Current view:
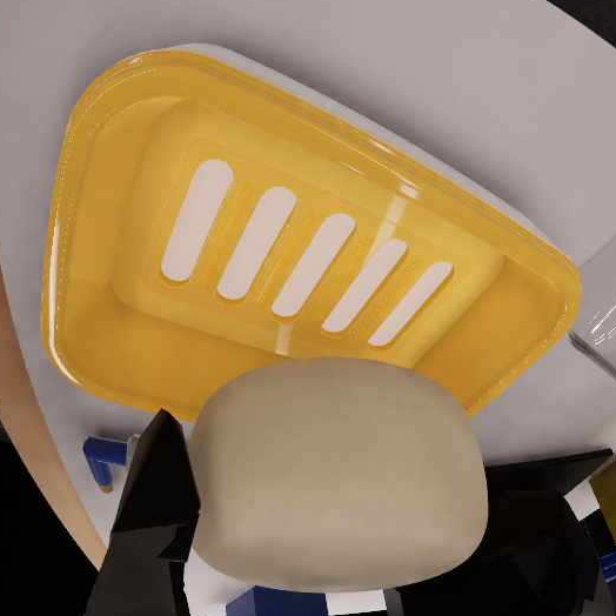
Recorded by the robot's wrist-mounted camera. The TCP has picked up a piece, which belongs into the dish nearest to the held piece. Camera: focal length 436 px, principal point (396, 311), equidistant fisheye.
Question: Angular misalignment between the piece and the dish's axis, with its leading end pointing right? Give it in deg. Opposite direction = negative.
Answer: 5.7
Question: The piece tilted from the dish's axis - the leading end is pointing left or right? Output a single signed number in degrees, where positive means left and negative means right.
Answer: -5.7
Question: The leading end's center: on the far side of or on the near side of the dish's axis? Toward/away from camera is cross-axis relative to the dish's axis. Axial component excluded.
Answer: far side
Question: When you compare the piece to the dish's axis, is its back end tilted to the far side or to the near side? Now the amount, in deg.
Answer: near side, 1.2°
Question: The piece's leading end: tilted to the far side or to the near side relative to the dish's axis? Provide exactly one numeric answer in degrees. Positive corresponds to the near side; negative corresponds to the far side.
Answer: -1.2
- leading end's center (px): (332, 438)
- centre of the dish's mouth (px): (315, 343)
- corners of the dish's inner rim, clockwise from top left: (110, 67), (587, 302), (414, 457), (55, 377)
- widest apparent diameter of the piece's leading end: 259 px
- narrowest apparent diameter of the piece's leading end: 140 px
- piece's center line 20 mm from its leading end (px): (335, 514)
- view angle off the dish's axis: 47.4°
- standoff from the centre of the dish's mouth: 15 mm
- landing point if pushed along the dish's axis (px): (326, 390)
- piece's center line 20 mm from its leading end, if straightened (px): (344, 514)
